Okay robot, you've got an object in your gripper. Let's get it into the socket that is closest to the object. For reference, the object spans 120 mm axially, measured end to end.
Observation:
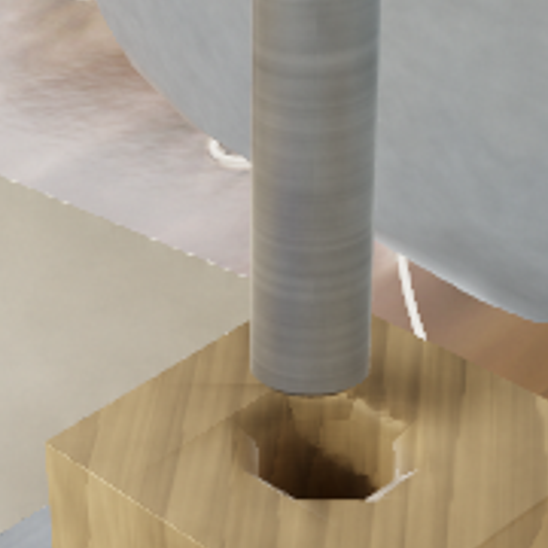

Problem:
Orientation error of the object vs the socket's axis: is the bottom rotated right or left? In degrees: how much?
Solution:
0 deg
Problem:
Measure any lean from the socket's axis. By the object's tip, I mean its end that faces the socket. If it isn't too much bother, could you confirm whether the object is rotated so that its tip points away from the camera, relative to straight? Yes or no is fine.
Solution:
No
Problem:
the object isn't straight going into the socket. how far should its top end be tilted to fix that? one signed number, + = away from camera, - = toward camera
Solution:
-10°
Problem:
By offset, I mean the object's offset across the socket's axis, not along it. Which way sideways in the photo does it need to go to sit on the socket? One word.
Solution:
right
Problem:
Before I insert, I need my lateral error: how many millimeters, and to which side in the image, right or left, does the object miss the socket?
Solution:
1.4 mm, left
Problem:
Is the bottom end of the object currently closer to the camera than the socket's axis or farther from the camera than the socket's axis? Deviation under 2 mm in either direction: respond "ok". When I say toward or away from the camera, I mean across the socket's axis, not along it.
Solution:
ok
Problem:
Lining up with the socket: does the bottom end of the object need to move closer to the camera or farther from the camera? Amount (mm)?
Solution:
1.4 mm closer
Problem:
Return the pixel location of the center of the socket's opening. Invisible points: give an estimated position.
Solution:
[326, 439]
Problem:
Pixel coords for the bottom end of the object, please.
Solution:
[309, 374]
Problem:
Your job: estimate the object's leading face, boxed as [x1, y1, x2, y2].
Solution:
[250, 349, 369, 401]
